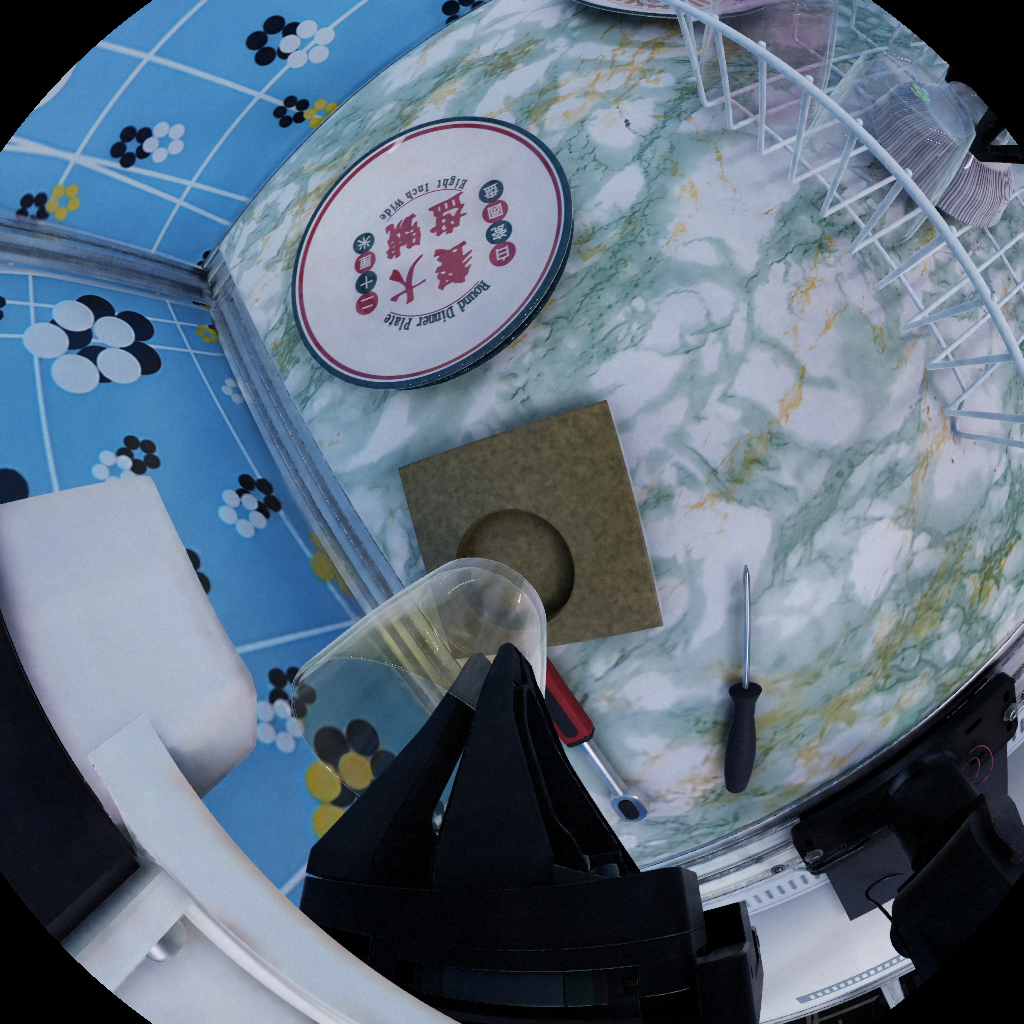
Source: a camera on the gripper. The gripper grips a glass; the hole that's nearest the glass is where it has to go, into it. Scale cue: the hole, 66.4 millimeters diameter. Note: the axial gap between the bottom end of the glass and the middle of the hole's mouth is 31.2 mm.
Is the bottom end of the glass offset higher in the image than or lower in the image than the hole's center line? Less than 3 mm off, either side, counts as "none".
Lower

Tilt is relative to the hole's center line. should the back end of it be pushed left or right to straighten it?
left

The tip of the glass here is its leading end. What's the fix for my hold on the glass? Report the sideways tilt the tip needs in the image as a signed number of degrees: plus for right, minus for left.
4°

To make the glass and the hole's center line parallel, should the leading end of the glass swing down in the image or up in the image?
Down

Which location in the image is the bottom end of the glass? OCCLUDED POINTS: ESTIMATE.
(482, 614)

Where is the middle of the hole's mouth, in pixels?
(512, 571)

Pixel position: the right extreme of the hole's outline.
(574, 575)

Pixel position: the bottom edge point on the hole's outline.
(512, 629)

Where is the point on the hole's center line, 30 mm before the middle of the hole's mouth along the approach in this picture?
(492, 586)

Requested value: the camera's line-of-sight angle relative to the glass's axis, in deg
36°

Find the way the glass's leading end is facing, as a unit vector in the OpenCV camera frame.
[0.22, -0.30, 0.93]

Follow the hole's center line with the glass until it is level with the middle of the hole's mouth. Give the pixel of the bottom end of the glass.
(503, 595)

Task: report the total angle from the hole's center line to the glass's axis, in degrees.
12°
